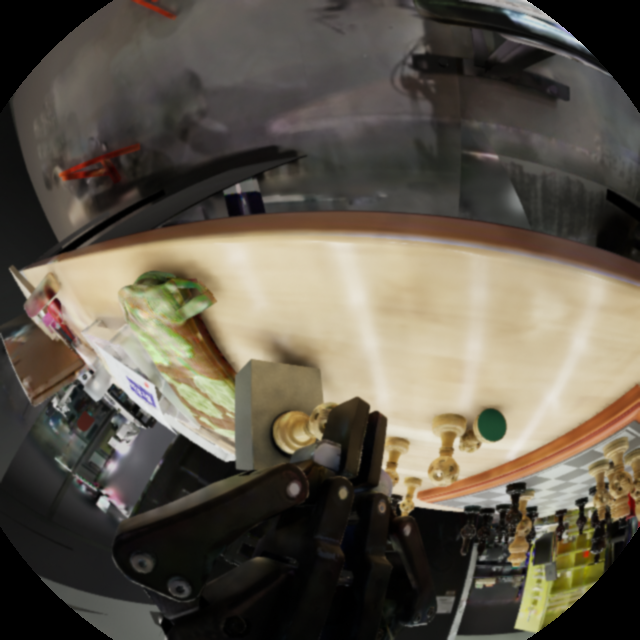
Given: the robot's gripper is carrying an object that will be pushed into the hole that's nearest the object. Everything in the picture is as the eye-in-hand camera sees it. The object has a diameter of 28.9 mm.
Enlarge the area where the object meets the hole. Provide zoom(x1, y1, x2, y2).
zoom(240, 400, 340, 500)
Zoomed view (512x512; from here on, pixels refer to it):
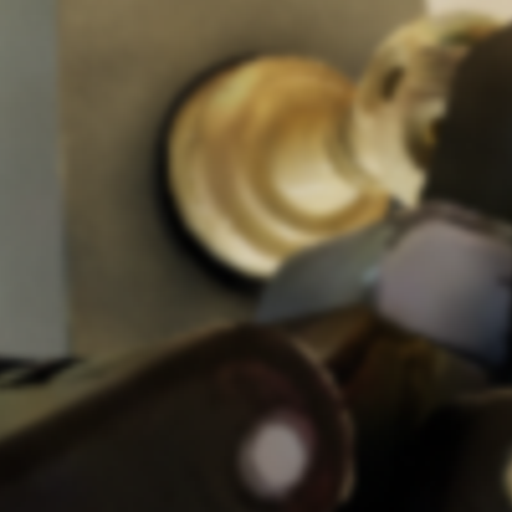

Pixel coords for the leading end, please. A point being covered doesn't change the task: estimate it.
[270, 169]

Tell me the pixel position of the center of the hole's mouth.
[275, 182]

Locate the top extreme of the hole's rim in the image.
[245, 65]

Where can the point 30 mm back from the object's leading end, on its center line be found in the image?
[397, 135]

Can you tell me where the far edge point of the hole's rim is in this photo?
[377, 157]

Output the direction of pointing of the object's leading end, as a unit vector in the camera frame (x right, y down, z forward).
[-0.56, 0.47, 0.68]

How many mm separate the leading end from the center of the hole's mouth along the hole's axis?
2.5 mm

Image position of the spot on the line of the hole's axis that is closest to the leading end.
[284, 180]

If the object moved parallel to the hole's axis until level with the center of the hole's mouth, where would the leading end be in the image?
[261, 172]

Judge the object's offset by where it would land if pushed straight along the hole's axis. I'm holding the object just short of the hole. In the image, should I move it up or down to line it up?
down

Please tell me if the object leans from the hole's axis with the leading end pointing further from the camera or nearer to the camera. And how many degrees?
nearer, 1°

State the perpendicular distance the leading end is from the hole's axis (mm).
2.4 mm
